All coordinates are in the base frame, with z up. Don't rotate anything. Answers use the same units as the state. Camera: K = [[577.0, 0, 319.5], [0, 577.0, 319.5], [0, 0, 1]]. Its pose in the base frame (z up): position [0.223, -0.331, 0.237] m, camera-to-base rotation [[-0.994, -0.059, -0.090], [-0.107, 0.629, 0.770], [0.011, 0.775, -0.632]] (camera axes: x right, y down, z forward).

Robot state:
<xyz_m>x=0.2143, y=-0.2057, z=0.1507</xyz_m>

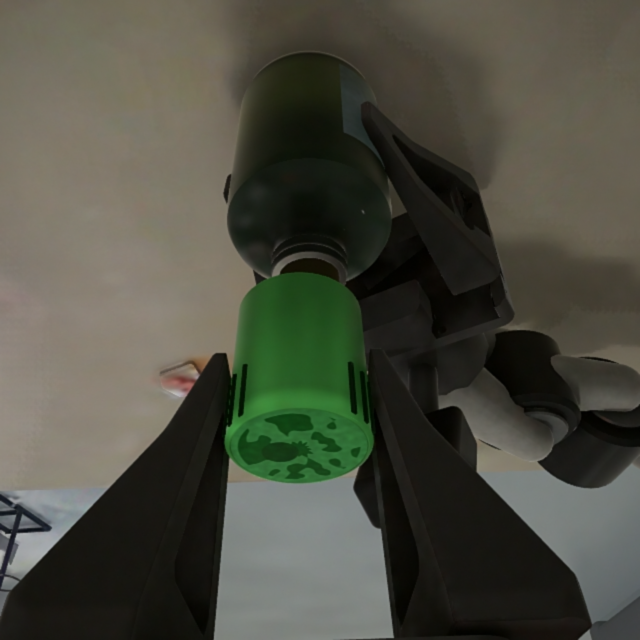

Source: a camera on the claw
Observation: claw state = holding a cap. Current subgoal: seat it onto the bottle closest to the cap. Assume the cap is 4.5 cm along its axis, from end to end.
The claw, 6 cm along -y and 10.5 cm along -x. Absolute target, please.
x=0.1093, y=-0.2657, z=0.1507
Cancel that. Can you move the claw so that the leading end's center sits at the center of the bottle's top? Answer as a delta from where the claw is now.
x=-0.0036, y=0.0086, z=-0.0234
